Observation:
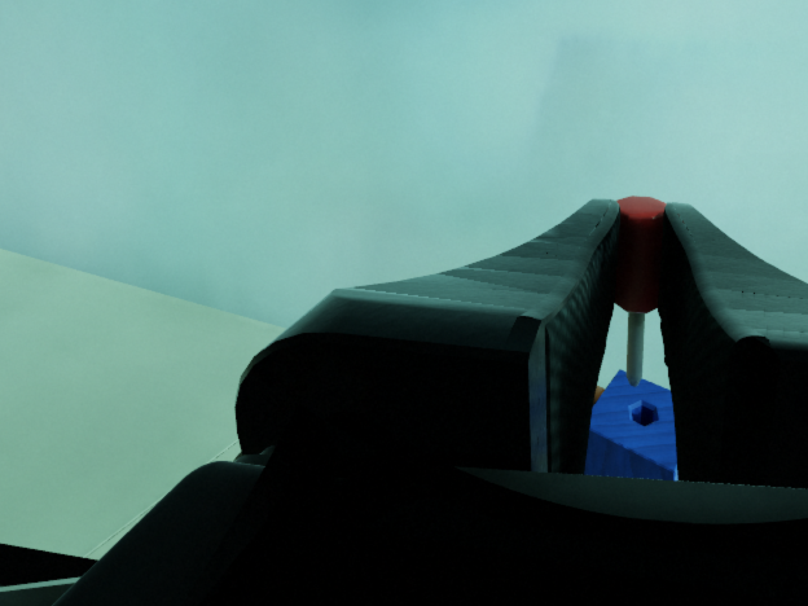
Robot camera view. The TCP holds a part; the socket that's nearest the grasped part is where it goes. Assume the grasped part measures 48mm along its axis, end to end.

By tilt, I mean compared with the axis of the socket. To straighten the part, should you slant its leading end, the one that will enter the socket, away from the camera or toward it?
toward
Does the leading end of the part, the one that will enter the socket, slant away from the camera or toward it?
away
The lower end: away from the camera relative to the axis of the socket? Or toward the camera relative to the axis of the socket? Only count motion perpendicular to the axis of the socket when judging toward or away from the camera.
Away
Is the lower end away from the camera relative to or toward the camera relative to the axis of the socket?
Away
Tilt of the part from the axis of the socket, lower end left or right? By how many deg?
0°
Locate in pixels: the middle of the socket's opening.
(643, 412)
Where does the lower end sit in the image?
(633, 384)
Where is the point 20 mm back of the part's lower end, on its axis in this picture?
(636, 313)
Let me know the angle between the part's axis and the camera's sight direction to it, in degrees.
48
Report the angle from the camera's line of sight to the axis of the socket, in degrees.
48
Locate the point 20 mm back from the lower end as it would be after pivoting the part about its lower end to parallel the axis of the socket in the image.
(637, 311)
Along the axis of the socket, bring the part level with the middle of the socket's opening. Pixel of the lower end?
(632, 406)
